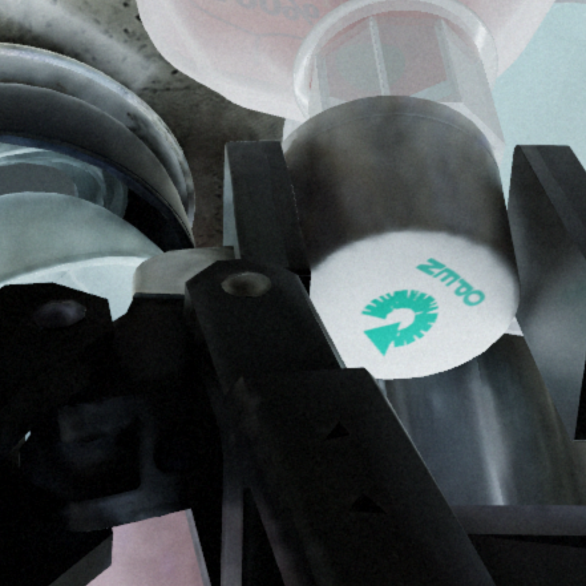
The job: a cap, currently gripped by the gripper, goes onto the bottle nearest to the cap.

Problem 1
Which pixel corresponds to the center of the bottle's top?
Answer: (410, 170)
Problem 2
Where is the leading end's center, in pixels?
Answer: (379, 183)
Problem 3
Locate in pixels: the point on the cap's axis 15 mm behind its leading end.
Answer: (392, 261)
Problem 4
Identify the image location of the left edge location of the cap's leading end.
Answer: (264, 202)
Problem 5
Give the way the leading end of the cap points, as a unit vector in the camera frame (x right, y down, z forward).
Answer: [0.00, -0.64, 0.77]
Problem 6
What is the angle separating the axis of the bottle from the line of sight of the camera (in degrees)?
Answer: 44
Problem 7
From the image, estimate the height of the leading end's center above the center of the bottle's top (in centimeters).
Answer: 0.56
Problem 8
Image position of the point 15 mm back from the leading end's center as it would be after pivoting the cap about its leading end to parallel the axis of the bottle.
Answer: (392, 261)
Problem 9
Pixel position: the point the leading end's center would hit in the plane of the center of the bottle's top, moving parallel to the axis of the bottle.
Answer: (375, 156)
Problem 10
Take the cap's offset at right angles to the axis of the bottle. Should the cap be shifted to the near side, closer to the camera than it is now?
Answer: No
